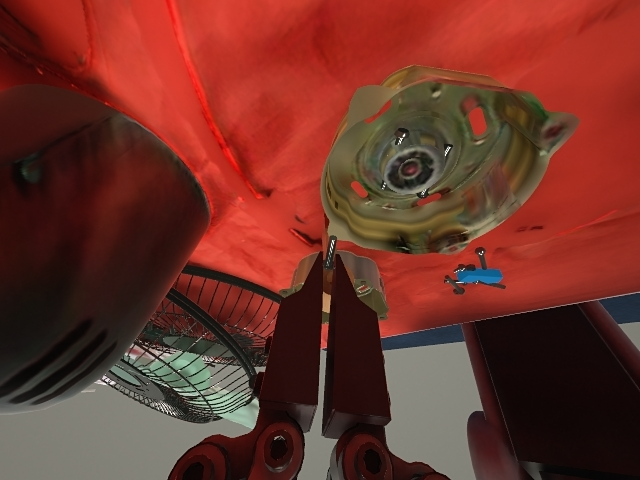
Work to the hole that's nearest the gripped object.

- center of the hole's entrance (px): (335, 278)
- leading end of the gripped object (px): (327, 267)
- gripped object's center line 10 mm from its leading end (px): (330, 251)
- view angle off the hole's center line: 31 deg
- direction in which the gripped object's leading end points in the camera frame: [-0.11, 0.77, 0.63]
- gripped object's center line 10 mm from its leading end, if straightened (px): (329, 254)
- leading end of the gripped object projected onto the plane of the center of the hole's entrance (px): (325, 277)
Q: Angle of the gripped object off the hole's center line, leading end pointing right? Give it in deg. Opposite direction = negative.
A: 0
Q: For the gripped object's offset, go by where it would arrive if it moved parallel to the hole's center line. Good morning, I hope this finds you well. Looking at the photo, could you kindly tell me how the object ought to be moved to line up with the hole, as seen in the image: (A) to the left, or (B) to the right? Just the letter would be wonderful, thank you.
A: B
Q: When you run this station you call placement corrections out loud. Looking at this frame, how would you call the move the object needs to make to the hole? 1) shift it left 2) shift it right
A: 2
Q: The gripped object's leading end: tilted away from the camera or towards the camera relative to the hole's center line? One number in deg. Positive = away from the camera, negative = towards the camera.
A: -11
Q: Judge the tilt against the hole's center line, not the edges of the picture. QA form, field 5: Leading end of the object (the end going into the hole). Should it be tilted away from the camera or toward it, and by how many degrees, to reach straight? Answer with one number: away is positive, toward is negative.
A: 11°
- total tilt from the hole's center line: 11 deg
